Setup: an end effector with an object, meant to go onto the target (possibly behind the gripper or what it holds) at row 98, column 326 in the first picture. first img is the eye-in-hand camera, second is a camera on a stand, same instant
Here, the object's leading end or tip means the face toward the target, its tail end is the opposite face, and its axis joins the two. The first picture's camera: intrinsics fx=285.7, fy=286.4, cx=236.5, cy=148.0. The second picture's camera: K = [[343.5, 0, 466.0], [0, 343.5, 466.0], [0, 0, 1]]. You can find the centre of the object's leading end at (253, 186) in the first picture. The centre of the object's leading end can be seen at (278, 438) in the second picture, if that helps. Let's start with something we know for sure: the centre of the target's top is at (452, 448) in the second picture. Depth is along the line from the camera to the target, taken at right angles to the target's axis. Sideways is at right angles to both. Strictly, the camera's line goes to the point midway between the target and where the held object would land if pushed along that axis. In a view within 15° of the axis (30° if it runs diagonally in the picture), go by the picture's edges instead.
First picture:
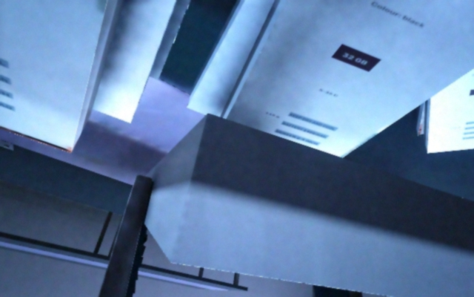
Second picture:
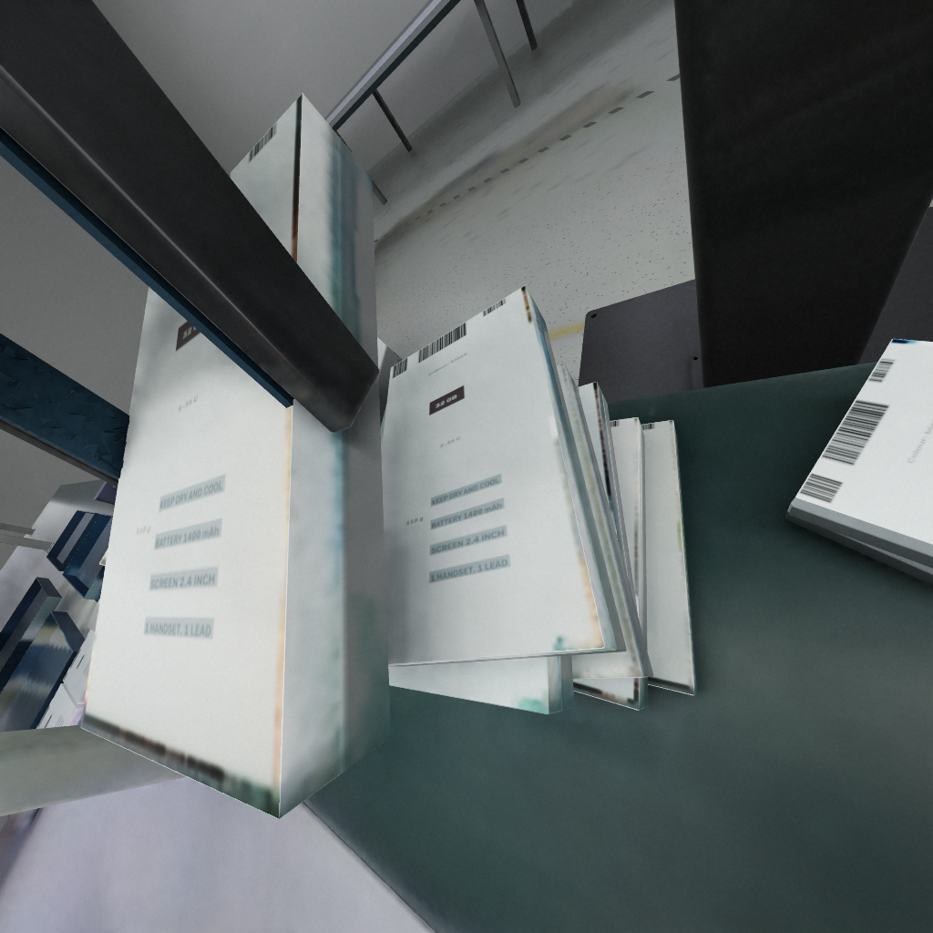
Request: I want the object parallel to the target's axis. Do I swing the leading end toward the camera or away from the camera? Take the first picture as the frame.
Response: away
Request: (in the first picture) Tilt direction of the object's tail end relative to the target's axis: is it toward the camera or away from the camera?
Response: away
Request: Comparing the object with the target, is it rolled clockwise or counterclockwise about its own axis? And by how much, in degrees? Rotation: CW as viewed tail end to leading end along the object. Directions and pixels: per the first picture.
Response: clockwise, 7 degrees
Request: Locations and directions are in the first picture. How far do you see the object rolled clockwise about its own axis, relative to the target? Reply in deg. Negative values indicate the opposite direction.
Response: 7
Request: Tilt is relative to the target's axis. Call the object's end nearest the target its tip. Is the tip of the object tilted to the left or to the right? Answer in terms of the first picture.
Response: The tip is tilted to the right.
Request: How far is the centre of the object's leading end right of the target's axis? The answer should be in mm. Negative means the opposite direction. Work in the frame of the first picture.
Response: -33
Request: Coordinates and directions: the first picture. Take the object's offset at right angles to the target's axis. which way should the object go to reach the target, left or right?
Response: right
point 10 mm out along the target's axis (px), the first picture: (326, 113)
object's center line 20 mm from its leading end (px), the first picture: (244, 231)
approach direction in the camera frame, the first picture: [0.14, -0.85, 0.50]
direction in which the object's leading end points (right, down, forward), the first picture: [0.21, -0.95, 0.24]
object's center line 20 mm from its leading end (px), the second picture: (206, 421)
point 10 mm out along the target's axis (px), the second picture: (437, 436)
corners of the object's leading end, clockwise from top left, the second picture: (224, 295), (372, 175), (391, 738), (187, 692)
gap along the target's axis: 54 mm
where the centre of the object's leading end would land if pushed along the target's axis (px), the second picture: (395, 498)
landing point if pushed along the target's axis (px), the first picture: (264, 97)
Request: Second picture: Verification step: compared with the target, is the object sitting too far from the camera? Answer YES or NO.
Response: YES
